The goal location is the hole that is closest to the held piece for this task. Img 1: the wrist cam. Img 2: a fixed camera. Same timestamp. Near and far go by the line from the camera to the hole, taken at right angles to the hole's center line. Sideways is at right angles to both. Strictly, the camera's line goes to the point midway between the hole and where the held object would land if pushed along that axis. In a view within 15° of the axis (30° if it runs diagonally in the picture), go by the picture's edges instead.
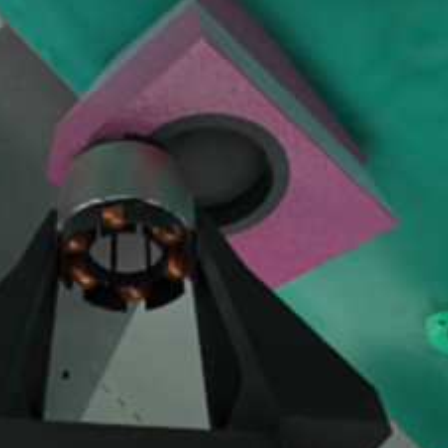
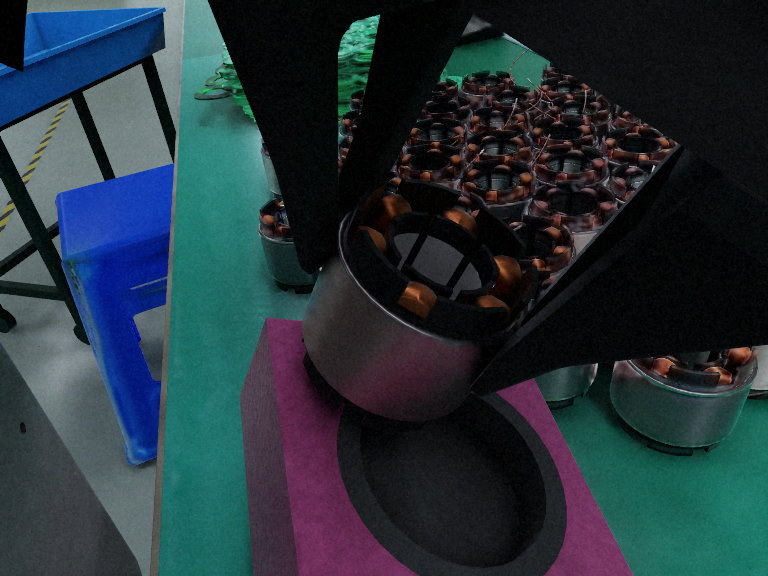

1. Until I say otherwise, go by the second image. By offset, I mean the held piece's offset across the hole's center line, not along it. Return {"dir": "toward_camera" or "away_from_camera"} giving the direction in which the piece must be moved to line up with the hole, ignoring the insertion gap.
{"dir": "toward_camera"}

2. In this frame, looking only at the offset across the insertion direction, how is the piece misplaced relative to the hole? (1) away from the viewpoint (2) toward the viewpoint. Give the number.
1

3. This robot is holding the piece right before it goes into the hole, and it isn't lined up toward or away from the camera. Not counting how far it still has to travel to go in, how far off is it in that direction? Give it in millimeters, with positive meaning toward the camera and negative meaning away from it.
-6.8 mm

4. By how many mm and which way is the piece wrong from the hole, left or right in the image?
29.0 mm left

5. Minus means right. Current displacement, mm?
29.0 mm

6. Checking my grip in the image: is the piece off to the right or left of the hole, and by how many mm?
Left, 29.0 mm
